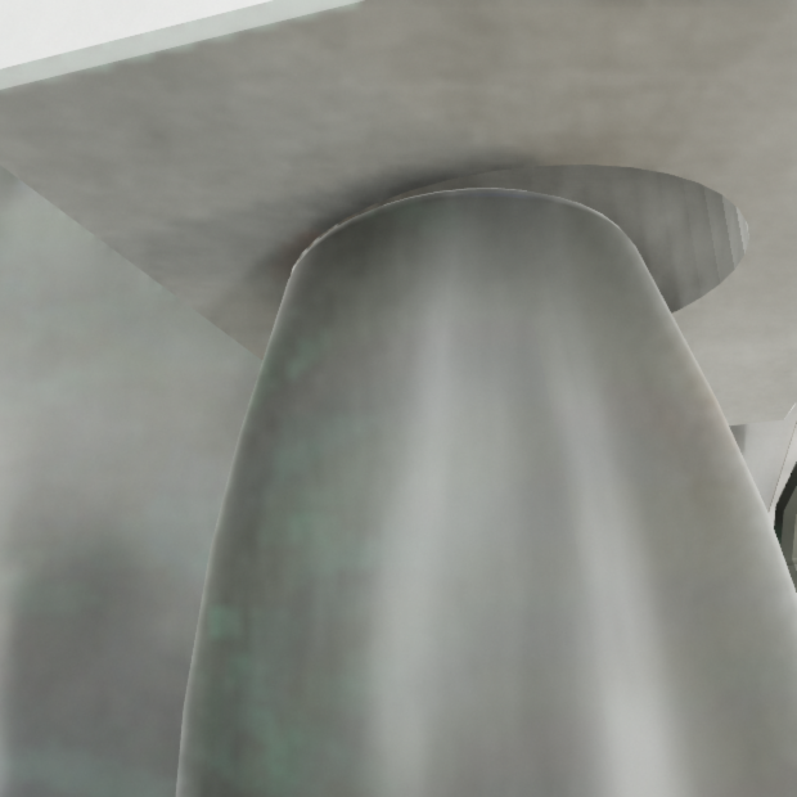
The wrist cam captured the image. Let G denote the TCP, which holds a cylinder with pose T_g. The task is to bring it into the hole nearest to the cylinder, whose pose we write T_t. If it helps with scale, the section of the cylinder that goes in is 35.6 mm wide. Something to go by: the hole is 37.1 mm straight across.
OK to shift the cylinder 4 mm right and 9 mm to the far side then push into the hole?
No. Tilt the cylinder's tail end 4° to the far side, pivoting on its leading end. Then make that move, and push it straight in.

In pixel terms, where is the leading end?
(459, 272)

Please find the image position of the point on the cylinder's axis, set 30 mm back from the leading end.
(494, 700)

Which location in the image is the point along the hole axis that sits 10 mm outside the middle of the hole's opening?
(523, 398)

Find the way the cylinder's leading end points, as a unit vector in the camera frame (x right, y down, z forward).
[-0.04, -0.94, 0.33]

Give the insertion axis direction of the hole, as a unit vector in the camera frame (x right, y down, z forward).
[-0.06, -0.96, 0.26]

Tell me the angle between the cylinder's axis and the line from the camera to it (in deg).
62°

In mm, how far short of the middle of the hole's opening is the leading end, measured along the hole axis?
2 mm

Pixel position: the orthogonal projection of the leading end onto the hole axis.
(514, 311)

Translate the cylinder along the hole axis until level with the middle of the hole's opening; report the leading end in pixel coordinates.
(456, 242)
